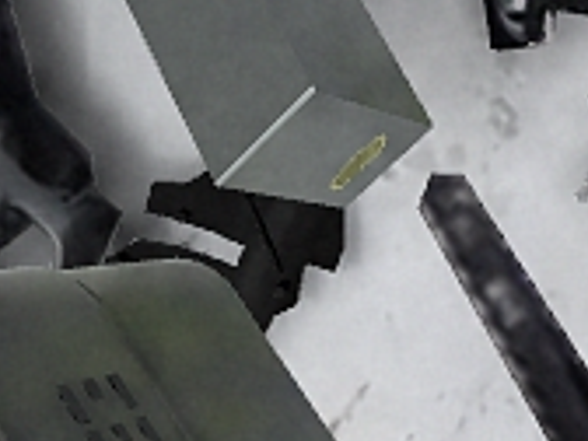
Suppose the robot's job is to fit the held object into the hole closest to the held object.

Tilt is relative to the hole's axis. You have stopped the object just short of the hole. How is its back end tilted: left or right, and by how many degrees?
Right, 2°
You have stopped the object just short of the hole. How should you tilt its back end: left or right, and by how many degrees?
Left, 2°
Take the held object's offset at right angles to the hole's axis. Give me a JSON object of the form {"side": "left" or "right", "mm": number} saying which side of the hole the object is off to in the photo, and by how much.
{"side": "right", "mm": 9.6}
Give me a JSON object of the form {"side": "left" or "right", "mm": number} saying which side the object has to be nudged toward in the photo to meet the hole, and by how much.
{"side": "left", "mm": 9.6}
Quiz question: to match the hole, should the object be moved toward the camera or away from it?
Away from it
